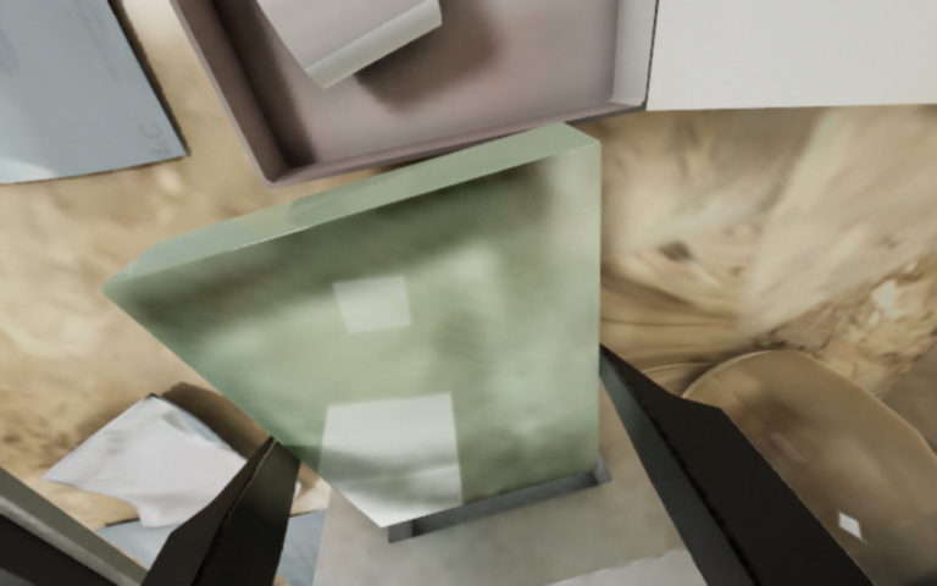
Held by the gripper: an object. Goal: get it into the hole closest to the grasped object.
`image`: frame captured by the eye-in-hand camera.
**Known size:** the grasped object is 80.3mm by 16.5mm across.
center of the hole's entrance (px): (495, 486)
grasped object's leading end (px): (484, 475)
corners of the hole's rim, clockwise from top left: (390, 491), (590, 434), (613, 480), (387, 544)
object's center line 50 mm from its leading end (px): (448, 400)
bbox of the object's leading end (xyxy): [380, 427, 599, 528]
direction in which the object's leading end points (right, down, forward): [0.23, 0.76, 0.61]
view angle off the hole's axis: 26.6°
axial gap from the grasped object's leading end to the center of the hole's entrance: 3.9 mm
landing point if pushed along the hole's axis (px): (486, 480)
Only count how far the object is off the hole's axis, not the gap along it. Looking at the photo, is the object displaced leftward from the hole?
Yes
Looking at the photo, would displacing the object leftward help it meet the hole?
No
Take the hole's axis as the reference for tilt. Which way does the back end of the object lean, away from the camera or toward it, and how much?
Toward the camera, 3.7 degrees.
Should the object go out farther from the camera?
No
